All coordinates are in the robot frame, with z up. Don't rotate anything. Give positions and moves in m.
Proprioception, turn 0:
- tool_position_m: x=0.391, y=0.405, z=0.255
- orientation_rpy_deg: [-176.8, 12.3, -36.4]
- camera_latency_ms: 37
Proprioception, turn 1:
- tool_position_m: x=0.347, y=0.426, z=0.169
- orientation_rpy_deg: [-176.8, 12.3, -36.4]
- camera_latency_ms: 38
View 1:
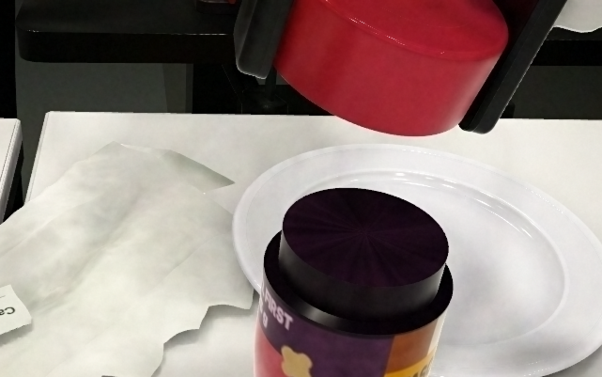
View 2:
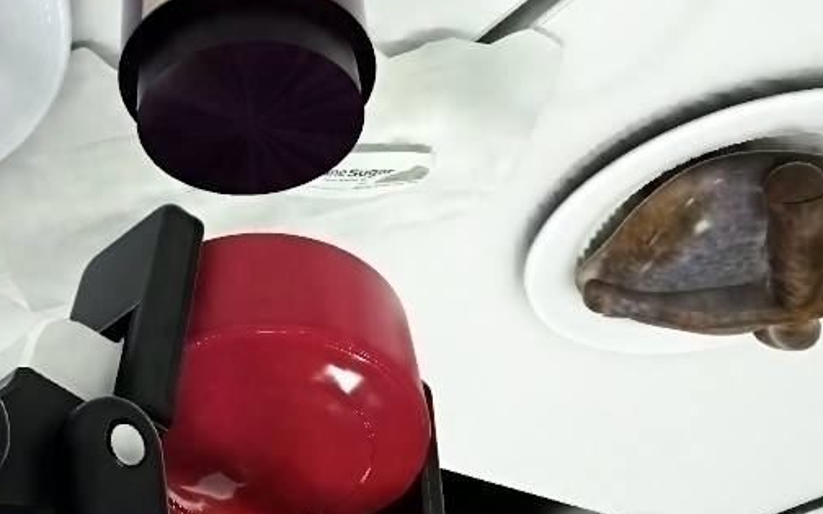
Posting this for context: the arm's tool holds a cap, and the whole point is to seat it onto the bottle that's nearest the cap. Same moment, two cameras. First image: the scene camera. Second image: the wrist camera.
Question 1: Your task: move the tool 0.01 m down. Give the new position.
x=0.347, y=0.426, z=0.159
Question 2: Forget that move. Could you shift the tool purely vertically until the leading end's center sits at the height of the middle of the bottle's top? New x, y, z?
x=0.347, y=0.426, z=0.128
